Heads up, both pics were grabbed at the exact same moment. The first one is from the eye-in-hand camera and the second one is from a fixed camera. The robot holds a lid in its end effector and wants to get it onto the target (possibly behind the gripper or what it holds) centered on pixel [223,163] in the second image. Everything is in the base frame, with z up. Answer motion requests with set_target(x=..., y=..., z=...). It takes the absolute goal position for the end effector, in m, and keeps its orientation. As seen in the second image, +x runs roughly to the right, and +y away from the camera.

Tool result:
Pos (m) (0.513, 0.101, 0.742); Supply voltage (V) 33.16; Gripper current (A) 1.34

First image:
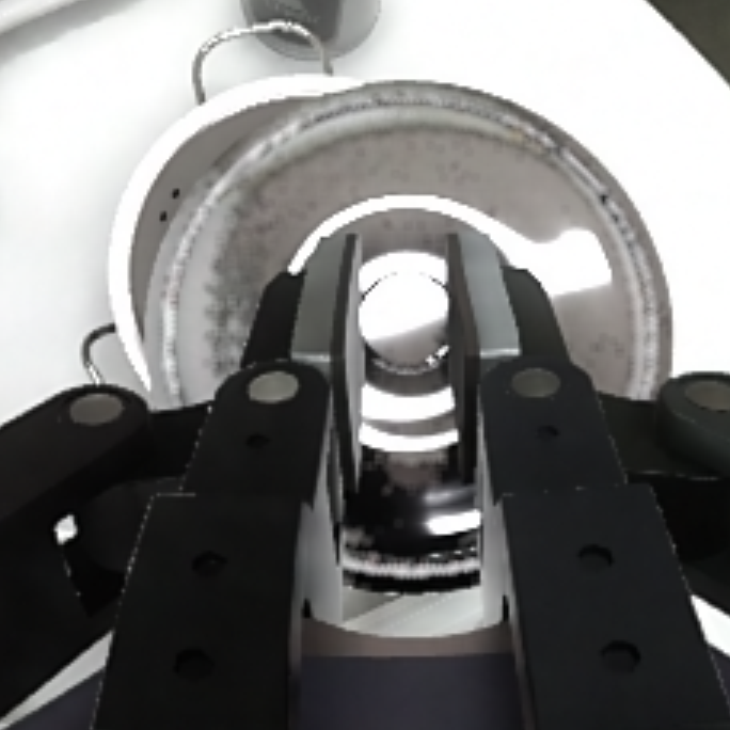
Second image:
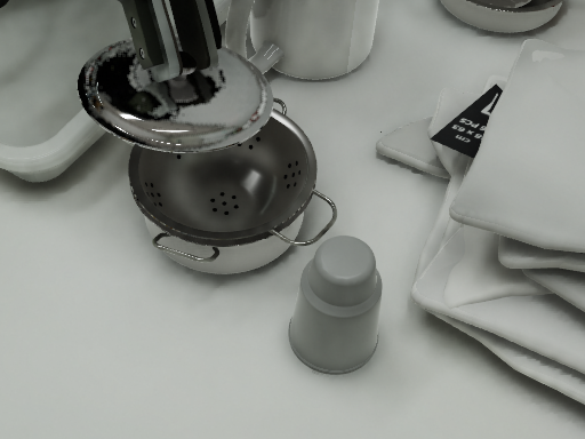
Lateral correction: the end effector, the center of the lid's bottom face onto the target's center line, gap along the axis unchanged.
set_target(x=0.534, y=0.088, z=0.742)
